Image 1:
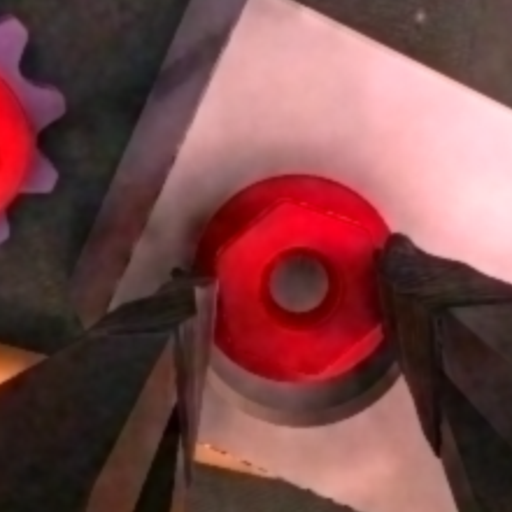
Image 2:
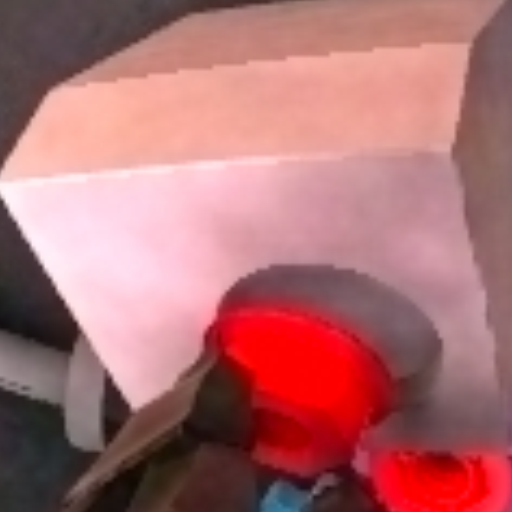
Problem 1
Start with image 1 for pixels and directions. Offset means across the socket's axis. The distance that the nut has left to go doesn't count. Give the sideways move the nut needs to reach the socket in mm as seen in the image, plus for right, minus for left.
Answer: +1.2 mm

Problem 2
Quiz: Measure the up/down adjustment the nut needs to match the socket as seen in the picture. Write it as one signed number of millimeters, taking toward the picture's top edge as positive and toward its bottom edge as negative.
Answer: -7.1 mm

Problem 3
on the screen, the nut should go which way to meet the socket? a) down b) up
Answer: a

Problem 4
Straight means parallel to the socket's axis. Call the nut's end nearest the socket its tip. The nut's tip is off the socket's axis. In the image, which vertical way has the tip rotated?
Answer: Down

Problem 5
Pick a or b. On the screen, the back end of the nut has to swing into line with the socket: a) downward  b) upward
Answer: a
